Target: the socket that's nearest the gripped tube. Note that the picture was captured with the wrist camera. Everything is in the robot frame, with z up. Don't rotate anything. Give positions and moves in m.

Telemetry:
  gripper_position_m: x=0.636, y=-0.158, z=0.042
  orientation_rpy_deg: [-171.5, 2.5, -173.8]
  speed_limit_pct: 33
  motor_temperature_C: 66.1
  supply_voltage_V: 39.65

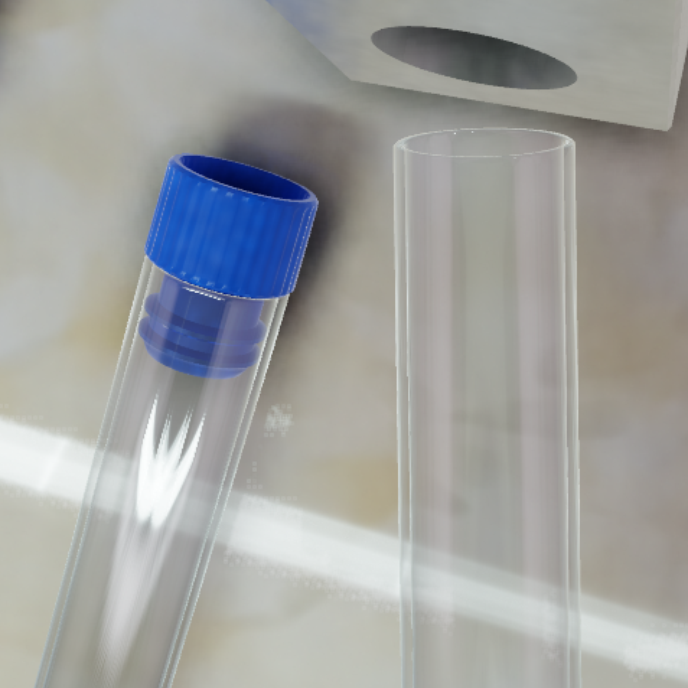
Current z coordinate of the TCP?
0.042 m
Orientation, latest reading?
[-171.5, 2.5, -173.8]
